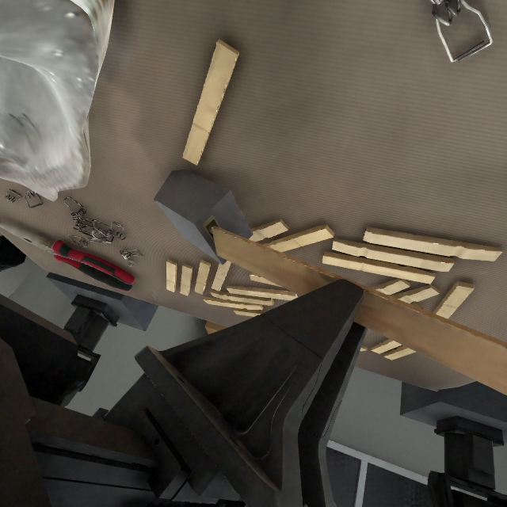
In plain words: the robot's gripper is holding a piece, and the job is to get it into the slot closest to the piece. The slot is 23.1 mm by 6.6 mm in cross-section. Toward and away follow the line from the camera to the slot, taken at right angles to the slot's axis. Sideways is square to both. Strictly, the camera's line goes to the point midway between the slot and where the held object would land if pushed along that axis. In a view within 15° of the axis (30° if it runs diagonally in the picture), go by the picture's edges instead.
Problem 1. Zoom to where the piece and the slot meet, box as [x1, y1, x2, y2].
[150, 200, 310, 360]
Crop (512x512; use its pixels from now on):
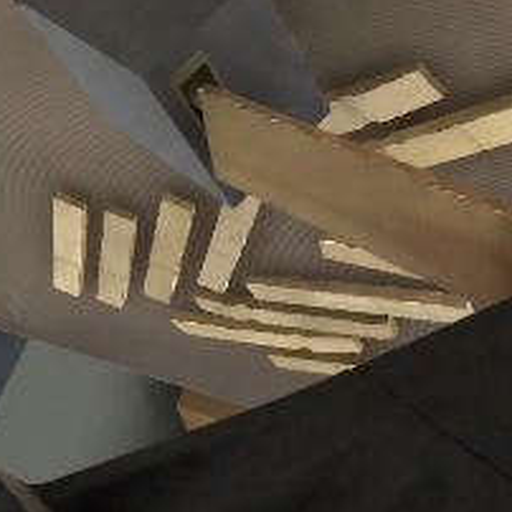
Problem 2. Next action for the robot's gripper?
Tilt the piece's back end 6 deg toward the bottom of the picture, pivoting on its leading end. Roll it 21 deg anticlockwise, as seen from its back end. Move the piece 3.0 mm toward the top of the picture and 2.9 mm further from the camera. Then slide it straight in.
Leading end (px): (212, 132)
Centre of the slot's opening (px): (219, 117)
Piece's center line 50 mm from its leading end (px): (433, 230)
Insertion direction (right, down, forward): [-0.66, -0.40, 0.64]
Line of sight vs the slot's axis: 43 deg
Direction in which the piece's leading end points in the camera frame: [-0.73, -0.31, 0.61]
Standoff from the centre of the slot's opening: 3.5 mm
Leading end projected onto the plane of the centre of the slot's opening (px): (200, 125)
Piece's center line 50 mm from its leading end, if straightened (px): (411, 258)
